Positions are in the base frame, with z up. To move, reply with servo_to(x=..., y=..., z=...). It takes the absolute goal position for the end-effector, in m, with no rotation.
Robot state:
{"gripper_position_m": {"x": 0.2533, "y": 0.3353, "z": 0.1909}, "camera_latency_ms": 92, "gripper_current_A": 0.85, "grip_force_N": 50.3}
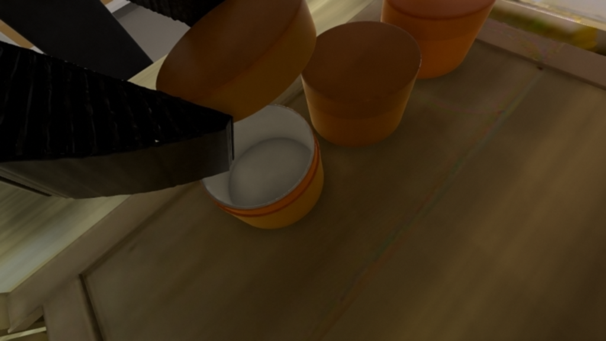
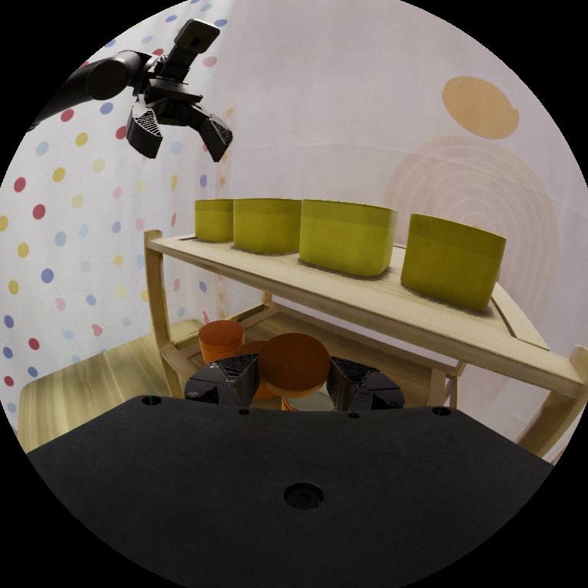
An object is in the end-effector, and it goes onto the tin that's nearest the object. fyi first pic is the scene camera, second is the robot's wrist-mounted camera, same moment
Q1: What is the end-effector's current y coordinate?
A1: 0.3353
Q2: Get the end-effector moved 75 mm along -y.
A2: servo_to(x=0.2533, y=0.2603, z=0.1909)
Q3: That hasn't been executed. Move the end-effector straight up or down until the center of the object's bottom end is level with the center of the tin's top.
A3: servo_to(x=0.2533, y=0.3353, z=0.1653)
